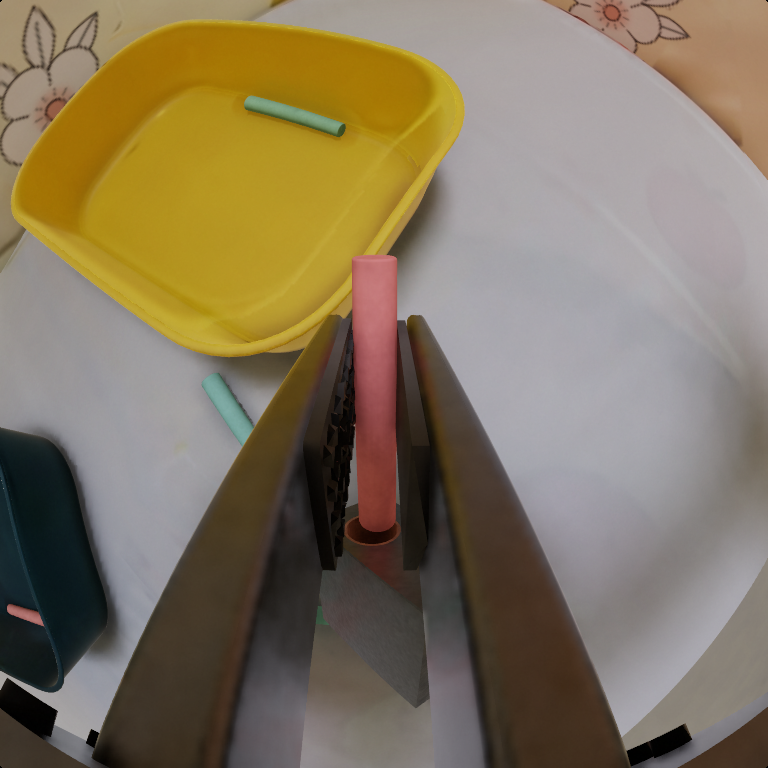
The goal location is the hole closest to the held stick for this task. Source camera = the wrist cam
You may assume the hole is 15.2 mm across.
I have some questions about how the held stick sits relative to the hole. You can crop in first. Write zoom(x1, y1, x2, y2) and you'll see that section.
zoom(260, 390, 470, 600)
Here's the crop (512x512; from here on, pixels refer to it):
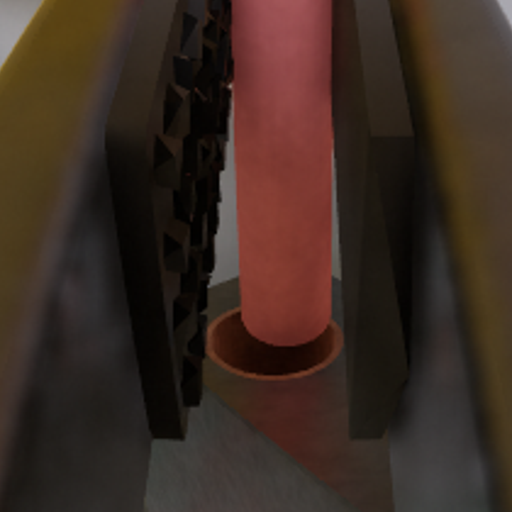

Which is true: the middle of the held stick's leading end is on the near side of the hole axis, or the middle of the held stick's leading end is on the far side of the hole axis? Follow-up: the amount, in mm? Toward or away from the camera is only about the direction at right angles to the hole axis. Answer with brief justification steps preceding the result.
Leading end at (286, 315), hole at (273, 338)
Gap along the axis ≈ 2.9 mm
Pushed straight in, it lands at (286, 335)
Its miss has a component of 3.5 px to the far side
Scale that way ≈ 4.57 px/mm
Offset = 3.5 / 4.57 = 0.8 mm
Answer: 0.8 mm to the far side

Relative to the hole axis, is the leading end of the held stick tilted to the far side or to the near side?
Far side

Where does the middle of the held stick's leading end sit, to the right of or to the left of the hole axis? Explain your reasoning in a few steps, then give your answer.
Leading end at (286, 315), hole at (273, 338)
Gap along the axis ≈ 2.9 mm
Pushed straight in, it lands at (286, 335)
Its miss has a component of 12.8 px right
Scale that way ≈ 8.23 px/mm
Offset = 12.8 / 8.23 = 1.6 mm
Answer: Right
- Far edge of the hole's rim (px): (273, 305)
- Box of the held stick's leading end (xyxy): [241, 284, 330, 348]
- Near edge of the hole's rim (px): (273, 375)
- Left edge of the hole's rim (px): (210, 338)
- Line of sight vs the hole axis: 55°
